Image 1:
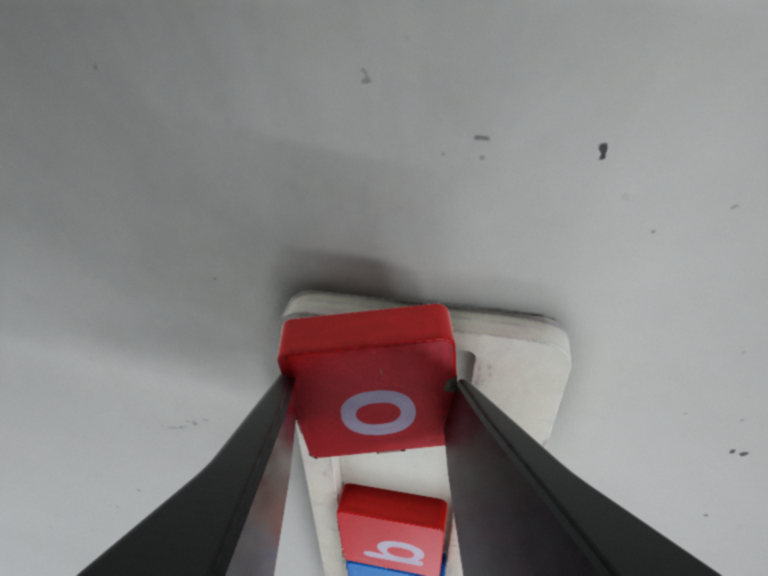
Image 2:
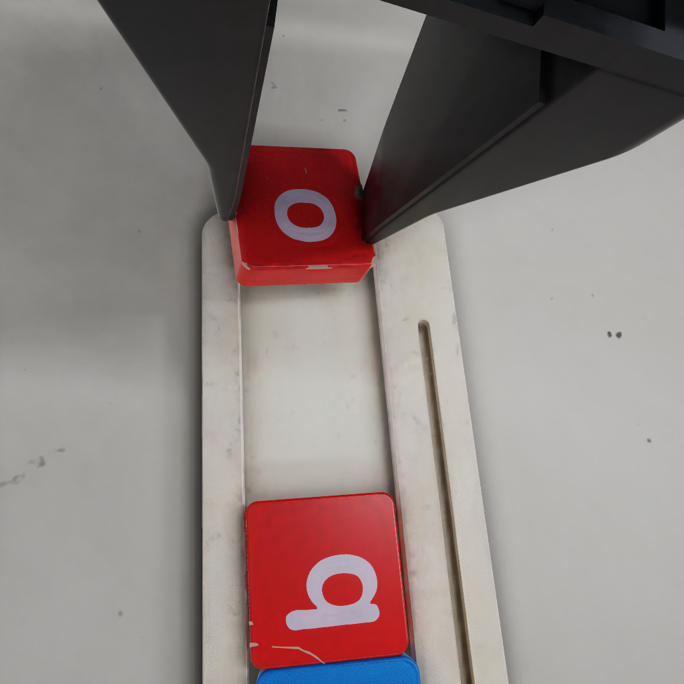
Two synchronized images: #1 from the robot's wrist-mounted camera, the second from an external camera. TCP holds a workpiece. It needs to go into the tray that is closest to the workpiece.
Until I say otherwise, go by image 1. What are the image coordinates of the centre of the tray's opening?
(394, 439)
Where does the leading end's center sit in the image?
(374, 368)
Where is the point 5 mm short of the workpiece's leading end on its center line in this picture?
(374, 387)
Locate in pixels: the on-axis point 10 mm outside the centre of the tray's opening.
(386, 475)
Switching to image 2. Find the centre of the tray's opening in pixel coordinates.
(313, 356)
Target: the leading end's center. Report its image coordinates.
(293, 225)
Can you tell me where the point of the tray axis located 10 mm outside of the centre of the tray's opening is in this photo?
(315, 342)
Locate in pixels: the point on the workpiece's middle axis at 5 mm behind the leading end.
(298, 214)
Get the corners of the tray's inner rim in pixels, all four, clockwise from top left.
(236, 227), (372, 223), (400, 502), (242, 513)
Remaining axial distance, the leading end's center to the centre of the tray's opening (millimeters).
5.5 mm
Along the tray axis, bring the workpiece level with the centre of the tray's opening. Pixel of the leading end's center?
(293, 236)
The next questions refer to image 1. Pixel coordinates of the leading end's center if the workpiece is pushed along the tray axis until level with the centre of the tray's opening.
(379, 349)
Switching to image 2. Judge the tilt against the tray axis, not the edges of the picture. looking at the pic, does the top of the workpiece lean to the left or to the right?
right
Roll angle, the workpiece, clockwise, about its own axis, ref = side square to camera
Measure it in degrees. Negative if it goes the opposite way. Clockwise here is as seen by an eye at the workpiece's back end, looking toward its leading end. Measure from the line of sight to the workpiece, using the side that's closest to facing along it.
-29.9
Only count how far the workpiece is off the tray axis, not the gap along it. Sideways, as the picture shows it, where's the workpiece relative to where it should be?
Too far left
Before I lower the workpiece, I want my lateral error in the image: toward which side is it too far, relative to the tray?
The left.
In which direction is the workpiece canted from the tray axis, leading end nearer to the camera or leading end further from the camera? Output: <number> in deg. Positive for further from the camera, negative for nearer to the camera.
-1.8
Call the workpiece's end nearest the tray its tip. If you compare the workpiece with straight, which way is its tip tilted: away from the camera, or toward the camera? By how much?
Toward the camera, 1.8 degrees
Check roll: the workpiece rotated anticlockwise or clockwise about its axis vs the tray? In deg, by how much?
5.7° anticlockwise
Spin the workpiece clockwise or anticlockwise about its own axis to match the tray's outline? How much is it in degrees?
5.7° clockwise
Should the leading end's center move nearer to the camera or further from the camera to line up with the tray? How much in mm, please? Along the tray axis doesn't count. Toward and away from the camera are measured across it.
31.3 mm nearer
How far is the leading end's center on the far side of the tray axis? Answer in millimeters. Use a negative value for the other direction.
+31.3
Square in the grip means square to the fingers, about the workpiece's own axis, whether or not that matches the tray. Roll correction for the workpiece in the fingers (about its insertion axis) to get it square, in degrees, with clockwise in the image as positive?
12.3°
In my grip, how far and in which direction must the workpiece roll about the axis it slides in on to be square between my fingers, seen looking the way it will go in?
12.3° clockwise
